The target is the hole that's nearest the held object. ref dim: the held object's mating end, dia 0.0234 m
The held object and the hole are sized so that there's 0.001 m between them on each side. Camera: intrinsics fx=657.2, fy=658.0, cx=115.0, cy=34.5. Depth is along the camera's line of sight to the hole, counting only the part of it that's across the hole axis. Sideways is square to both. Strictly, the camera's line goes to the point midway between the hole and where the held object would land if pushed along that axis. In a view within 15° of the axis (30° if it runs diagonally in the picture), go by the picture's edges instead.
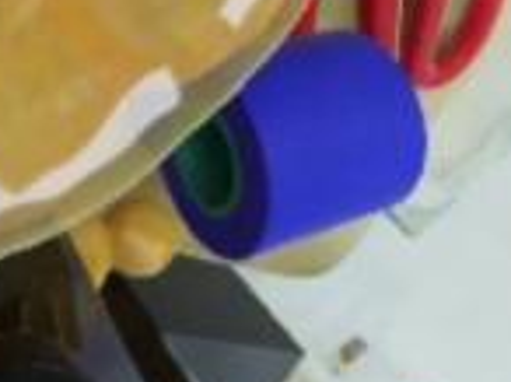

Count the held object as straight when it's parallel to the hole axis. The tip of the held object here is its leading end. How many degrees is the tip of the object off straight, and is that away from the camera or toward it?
15°, toward the camera

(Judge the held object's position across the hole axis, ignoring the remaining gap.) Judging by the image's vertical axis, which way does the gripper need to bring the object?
Up

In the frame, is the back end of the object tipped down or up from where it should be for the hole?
up
